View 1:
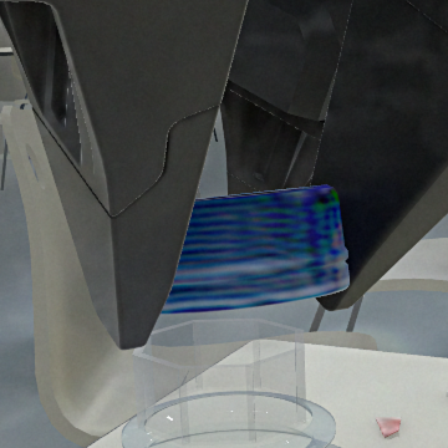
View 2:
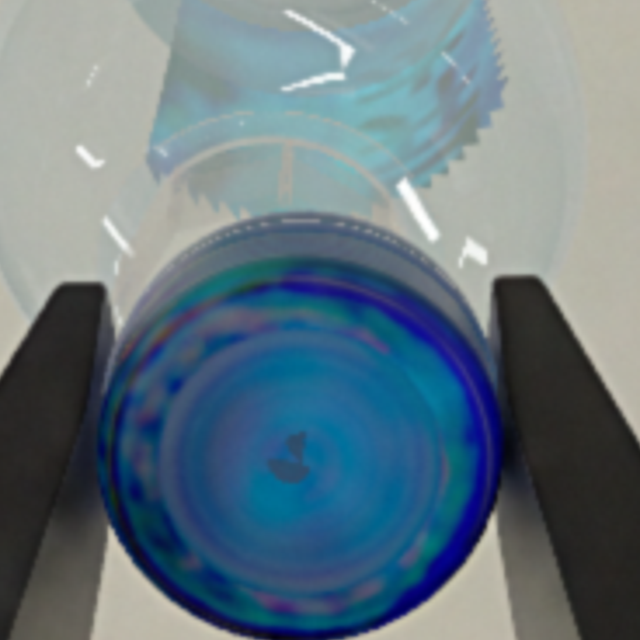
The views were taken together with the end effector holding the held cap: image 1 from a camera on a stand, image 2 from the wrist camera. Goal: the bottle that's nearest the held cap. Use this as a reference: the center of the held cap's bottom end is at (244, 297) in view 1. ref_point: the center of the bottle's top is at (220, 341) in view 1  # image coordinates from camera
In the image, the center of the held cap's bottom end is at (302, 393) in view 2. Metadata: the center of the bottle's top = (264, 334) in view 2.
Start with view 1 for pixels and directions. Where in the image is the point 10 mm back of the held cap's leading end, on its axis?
(236, 232)

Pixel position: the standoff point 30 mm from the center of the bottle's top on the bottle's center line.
(210, 145)

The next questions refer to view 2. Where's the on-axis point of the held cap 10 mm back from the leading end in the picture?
(301, 436)

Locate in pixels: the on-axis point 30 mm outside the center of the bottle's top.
(248, 531)

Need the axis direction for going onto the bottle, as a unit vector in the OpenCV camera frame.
[-0.03, -0.37, 0.93]

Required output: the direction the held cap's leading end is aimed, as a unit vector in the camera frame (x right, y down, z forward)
[-0.04, -0.20, 0.98]

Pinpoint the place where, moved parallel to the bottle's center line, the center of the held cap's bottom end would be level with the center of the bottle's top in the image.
(304, 353)

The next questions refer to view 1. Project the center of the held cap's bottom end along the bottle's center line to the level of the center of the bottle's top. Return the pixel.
(246, 340)

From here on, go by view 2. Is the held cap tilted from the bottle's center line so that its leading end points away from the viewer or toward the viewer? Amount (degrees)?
Away, 10°

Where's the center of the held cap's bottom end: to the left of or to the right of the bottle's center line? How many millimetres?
Right, 3.6 mm

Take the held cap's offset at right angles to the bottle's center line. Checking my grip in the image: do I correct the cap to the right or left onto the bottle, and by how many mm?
Left, 3.6 mm

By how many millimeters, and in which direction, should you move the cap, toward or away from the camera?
1.8 mm toward the camera

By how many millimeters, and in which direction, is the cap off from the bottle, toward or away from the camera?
1.8 mm away from the camera
